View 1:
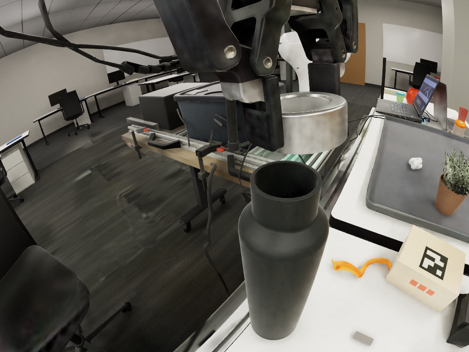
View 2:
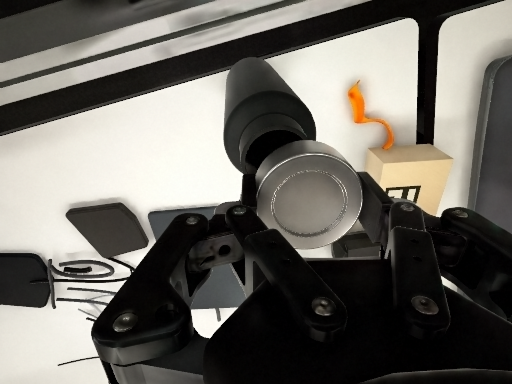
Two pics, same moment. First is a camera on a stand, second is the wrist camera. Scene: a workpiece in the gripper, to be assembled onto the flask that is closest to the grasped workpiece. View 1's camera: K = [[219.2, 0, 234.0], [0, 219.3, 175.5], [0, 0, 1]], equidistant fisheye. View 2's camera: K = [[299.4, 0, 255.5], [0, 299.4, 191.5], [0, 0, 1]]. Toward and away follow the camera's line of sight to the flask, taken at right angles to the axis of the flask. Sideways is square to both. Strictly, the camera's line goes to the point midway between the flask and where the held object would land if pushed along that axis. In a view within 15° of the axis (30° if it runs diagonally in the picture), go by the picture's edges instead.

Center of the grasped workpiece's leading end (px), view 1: [302, 134]
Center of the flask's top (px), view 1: [286, 177]
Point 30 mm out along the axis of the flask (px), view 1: [286, 135]
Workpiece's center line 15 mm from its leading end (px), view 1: [300, 111]
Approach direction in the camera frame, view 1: [0.10, 0.84, 0.53]
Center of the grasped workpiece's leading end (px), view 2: [302, 187]
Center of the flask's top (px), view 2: [277, 161]
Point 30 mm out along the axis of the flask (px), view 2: [285, 183]
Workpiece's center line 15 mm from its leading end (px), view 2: [307, 199]
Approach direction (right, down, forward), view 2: [-0.08, -0.50, 0.86]
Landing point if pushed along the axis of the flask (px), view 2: [293, 166]
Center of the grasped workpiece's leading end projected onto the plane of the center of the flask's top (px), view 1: [300, 173]

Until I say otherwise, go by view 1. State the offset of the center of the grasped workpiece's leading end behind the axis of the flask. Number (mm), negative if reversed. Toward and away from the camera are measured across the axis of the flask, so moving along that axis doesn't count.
+5.8

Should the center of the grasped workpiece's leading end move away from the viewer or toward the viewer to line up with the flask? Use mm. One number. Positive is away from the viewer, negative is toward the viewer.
-5.8

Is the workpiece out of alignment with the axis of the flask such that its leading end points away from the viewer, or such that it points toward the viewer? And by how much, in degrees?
1° toward

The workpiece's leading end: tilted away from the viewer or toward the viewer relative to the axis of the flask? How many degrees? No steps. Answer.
1° toward

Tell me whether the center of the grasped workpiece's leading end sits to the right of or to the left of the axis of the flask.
Right

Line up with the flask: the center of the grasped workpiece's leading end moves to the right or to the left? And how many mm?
9.3 mm left

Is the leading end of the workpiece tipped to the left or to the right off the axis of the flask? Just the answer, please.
Right

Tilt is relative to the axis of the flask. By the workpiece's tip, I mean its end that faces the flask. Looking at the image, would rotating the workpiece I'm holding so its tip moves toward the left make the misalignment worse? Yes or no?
No

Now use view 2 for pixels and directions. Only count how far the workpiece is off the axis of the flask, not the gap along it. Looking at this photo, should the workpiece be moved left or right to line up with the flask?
It should be moved left.

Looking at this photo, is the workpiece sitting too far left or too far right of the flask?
It's sitting too far right.

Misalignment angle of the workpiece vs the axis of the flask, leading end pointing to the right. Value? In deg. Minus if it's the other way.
+1

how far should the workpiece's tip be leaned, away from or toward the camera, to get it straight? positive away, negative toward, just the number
-5°

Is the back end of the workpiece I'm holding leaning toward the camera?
Yes.

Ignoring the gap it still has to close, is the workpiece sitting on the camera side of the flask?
No

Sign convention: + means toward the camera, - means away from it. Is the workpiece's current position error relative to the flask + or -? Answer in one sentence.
The error is -.
